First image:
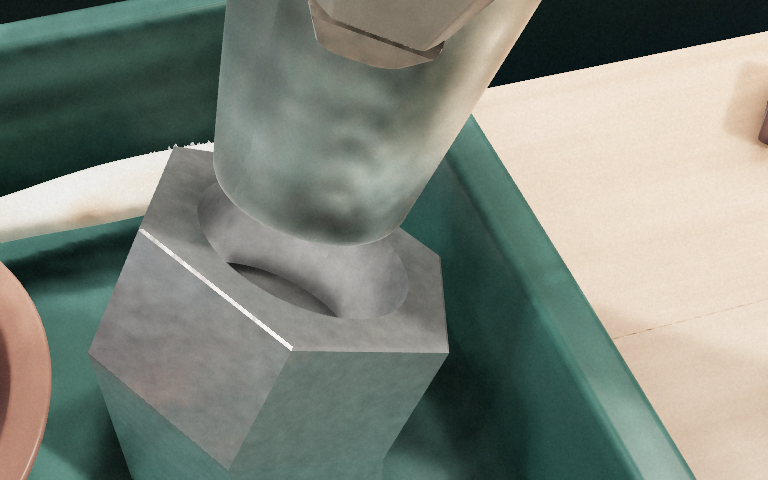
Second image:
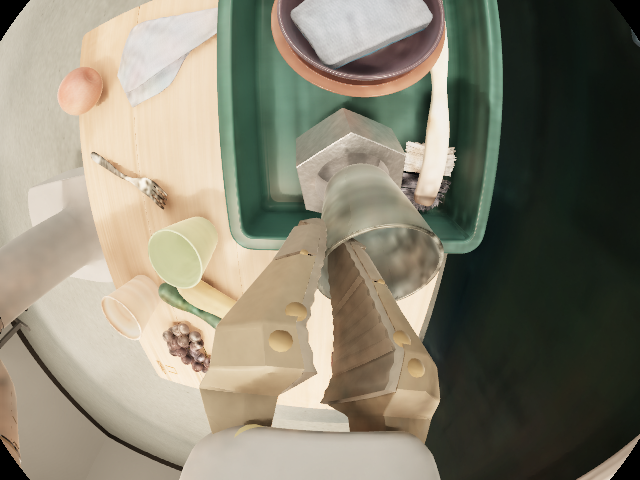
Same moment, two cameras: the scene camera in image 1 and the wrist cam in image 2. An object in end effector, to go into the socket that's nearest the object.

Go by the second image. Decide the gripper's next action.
Tilt the object's rear end 8° away from the viewer, pivoting on its leading end. Shift the object 3 mm to the left and 6 mm away from the viewer. Then guide it straight in.
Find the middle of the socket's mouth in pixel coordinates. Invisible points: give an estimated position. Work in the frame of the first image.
(306, 243)
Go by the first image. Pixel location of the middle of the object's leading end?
(309, 188)
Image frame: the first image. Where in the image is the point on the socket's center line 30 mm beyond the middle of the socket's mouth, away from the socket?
(349, 157)
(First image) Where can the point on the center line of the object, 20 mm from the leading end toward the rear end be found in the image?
(330, 127)
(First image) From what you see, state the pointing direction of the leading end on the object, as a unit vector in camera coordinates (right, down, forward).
[-0.31, 0.78, 0.53]
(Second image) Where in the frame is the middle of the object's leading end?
(358, 192)
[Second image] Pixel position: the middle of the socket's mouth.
(353, 183)
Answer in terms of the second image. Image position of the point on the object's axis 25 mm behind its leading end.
(364, 212)
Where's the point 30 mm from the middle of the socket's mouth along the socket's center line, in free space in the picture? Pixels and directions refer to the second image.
(359, 209)
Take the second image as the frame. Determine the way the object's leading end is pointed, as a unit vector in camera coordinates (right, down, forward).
[-0.06, -0.72, 0.69]
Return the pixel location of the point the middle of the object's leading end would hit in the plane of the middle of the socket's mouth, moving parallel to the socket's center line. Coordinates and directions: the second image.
(355, 178)
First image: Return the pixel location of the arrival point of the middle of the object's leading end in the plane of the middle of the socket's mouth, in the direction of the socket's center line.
(285, 237)
